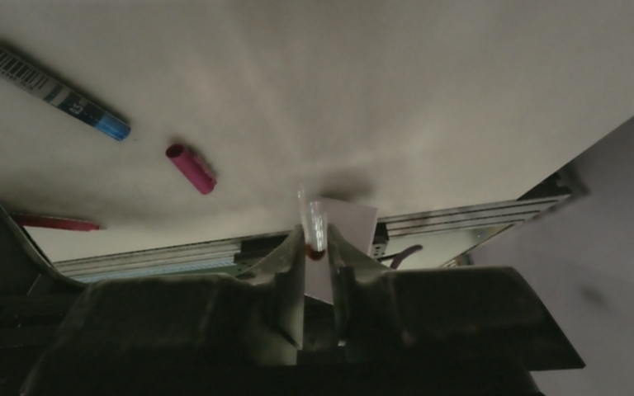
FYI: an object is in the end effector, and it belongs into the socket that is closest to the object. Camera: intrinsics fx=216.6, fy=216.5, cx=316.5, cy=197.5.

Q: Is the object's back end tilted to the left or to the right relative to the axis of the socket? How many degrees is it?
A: 9.4° right
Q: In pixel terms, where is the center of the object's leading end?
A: (316, 242)
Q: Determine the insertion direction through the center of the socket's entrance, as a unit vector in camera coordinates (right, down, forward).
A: [0.22, 0.45, 0.87]
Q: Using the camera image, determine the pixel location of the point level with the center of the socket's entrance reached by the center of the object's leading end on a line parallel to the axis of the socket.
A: (325, 253)
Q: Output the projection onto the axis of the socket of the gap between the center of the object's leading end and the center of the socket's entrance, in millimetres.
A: 31.7
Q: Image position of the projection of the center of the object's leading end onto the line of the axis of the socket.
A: (303, 240)
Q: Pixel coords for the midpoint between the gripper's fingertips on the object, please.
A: (315, 224)
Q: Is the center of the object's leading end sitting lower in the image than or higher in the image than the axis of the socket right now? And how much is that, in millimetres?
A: 2.1 mm lower
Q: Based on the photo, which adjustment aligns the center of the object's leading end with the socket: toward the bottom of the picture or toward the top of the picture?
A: Up
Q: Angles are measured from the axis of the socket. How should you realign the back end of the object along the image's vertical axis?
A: Tilt it down
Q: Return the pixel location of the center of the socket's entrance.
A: (314, 251)
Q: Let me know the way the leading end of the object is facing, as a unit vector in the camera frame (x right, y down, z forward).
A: [0.05, 0.68, 0.73]
